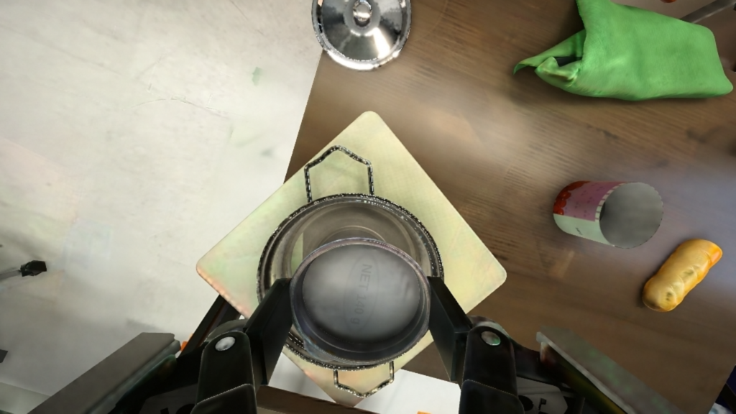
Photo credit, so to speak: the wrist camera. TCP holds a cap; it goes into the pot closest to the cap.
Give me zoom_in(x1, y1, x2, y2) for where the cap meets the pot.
zoom_in(230, 34, 610, 414)
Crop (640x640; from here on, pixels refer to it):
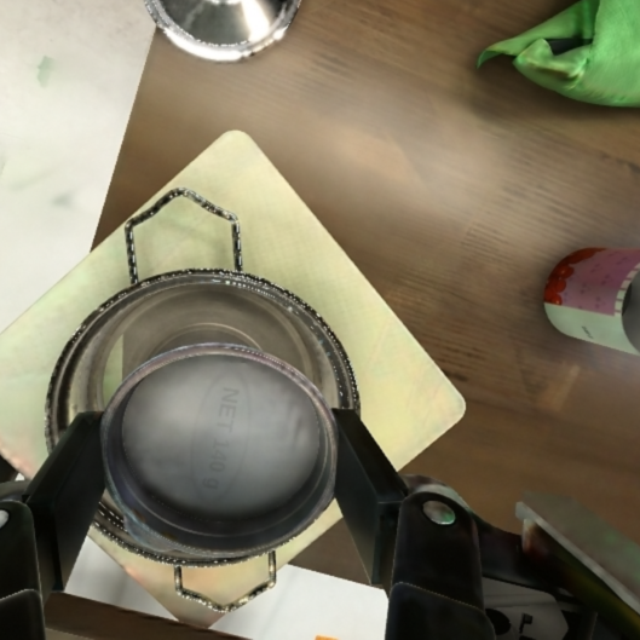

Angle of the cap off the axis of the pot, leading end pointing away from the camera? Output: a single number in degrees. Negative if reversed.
-7

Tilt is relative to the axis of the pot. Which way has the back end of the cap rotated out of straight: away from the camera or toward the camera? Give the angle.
Away from the camera, 7°

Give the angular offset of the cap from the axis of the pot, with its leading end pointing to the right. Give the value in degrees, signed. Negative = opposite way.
5

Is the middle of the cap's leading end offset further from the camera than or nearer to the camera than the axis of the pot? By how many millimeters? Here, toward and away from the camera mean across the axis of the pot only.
nearer, 0.2 mm

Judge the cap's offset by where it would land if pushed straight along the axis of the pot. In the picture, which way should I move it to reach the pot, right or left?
left

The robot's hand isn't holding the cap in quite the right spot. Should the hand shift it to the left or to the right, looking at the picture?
It should shift it to the left.
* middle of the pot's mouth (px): (205, 425)
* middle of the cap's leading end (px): (220, 439)
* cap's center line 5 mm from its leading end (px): (219, 450)
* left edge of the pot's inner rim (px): (49, 430)
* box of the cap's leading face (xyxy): [120, 346, 321, 522]
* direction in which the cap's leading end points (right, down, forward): [0.04, -0.25, 0.97]
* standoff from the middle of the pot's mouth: 10.0 mm
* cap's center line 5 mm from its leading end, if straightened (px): (220, 448)
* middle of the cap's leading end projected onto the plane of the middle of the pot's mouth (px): (219, 424)
